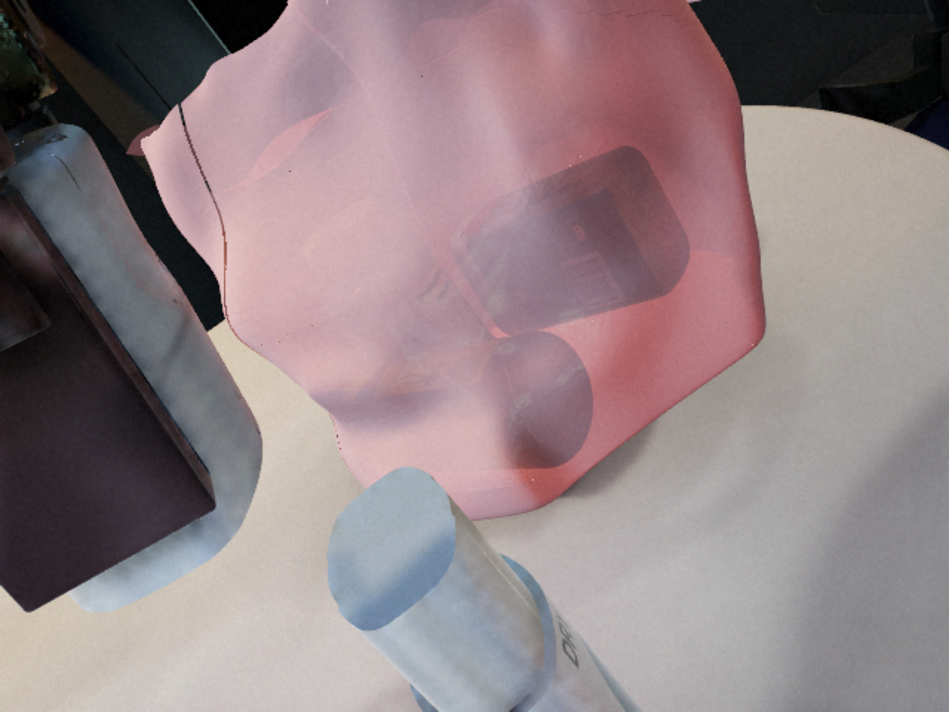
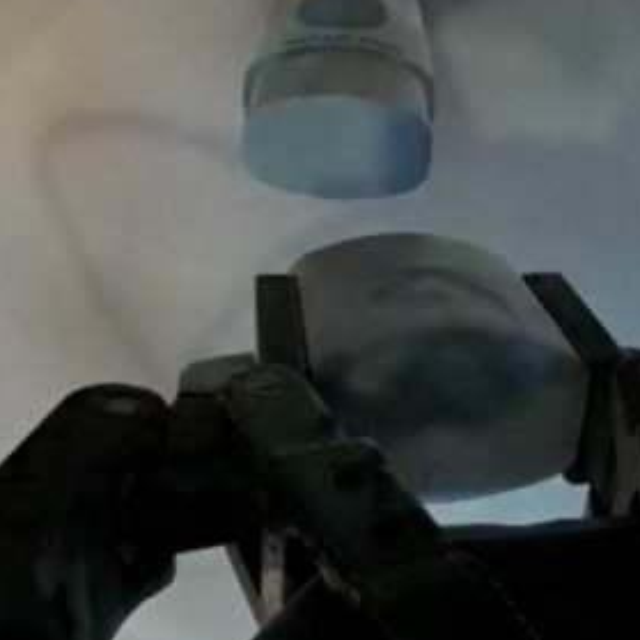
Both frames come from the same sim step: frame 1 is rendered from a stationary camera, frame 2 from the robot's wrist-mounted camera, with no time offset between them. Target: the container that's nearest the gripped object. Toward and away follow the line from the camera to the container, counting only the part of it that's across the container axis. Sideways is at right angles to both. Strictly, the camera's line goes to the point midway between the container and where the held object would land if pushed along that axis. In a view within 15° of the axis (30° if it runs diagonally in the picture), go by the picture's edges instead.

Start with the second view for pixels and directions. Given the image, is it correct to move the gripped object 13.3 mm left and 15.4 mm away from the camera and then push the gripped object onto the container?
Not yet. That move goes the wrong way. Swing the gripped object's back end 7° left and 12° away from the camera, pivoting on its leading end. Move the gripped object 13.3 mm left and 15.4 mm towards the camera. Then guide it straight on.
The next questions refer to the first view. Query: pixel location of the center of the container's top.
(386, 538)
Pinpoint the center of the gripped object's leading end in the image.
(162, 484)
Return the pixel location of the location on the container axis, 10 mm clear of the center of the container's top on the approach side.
(349, 498)
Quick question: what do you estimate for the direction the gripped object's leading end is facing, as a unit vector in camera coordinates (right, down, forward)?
[0.35, 0.81, 0.47]
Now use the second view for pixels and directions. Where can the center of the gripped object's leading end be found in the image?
(402, 305)
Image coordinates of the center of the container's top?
(336, 149)
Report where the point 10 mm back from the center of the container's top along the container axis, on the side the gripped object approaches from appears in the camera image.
(335, 170)
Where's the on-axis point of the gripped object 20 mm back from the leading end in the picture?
(420, 352)
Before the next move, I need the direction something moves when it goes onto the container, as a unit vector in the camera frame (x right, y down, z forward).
[0.14, -0.54, 0.83]
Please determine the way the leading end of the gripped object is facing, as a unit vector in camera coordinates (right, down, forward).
[0.03, -0.36, 0.93]
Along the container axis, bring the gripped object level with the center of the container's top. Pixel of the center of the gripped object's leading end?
(398, 213)
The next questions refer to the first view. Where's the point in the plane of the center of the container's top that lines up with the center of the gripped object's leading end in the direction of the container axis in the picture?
(328, 645)
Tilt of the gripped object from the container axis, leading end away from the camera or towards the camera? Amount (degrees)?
9° away
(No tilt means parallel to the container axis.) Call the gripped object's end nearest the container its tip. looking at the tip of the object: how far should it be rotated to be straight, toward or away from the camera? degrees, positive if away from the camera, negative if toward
-9°
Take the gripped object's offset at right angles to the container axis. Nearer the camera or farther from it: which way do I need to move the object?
Farther from it.
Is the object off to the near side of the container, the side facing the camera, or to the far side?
near
